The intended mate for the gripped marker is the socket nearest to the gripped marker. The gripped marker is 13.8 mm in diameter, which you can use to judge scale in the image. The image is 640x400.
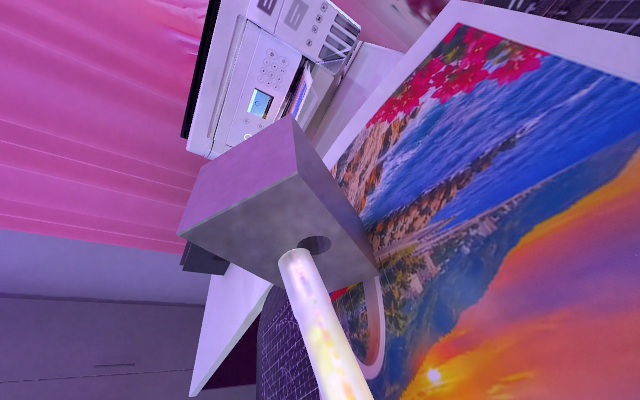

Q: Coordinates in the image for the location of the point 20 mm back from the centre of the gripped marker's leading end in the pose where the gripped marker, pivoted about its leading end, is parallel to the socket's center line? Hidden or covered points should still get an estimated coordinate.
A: (296, 306)
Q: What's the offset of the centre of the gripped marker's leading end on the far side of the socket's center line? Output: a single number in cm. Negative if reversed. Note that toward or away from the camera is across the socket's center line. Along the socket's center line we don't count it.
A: 0.3
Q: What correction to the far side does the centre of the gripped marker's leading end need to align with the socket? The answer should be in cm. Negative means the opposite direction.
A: -0.3
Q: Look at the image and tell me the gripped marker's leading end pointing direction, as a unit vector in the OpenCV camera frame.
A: [-0.39, -0.64, 0.67]
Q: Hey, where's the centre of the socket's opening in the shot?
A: (314, 246)
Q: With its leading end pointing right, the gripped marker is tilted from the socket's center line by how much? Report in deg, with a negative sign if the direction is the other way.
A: -15
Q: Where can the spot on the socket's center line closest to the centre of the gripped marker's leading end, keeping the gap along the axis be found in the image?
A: (314, 250)
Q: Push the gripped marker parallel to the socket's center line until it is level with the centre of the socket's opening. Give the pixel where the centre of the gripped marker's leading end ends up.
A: (293, 252)
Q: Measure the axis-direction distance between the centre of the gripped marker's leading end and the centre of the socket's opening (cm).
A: 0.2
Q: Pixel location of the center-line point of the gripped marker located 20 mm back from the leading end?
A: (310, 301)
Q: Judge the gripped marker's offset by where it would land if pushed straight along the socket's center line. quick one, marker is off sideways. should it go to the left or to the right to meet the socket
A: to the right
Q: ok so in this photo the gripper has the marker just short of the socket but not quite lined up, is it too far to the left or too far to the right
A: too far to the left
